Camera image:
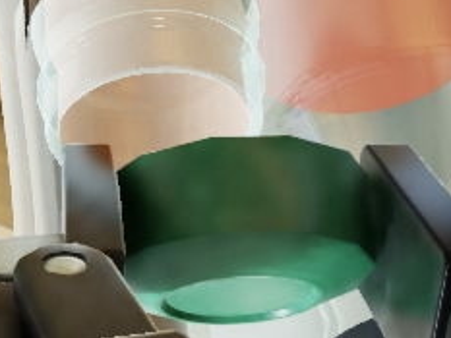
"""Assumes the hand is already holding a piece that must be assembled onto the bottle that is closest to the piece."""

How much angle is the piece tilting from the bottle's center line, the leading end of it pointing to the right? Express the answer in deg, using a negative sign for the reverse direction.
2
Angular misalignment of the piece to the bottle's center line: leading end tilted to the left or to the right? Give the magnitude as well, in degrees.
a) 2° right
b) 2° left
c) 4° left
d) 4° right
a
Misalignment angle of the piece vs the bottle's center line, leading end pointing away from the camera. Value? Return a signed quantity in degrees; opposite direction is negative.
-10
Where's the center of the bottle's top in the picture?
[153, 134]
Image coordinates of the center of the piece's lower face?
[229, 192]
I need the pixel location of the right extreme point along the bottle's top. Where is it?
[264, 122]
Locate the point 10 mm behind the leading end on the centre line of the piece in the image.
[234, 254]
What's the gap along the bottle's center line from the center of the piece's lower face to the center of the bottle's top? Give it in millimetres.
12.5 mm
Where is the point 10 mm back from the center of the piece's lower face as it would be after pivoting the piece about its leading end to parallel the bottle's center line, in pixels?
[236, 249]
